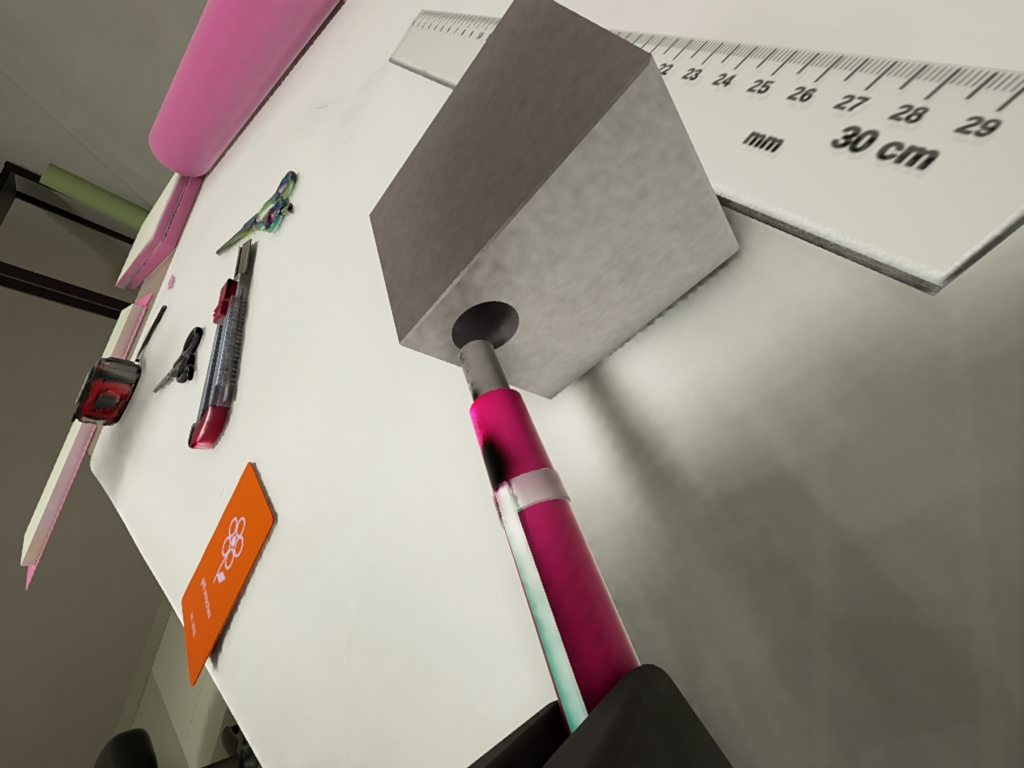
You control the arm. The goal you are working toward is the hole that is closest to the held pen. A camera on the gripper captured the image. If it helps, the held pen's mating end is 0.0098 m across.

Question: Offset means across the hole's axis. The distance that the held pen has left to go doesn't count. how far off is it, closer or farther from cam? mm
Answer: farther, 4.5 mm

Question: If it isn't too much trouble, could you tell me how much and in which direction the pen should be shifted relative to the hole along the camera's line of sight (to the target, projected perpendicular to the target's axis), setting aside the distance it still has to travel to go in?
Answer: 4.5 mm toward the camera

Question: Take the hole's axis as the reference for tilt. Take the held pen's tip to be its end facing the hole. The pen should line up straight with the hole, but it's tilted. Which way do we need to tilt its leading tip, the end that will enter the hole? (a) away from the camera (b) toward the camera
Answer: b

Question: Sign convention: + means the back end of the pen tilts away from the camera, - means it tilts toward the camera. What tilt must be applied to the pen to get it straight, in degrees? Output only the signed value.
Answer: +1.9

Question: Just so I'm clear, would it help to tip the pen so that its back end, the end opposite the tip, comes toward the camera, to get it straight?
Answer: No

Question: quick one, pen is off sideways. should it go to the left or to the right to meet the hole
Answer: to the right
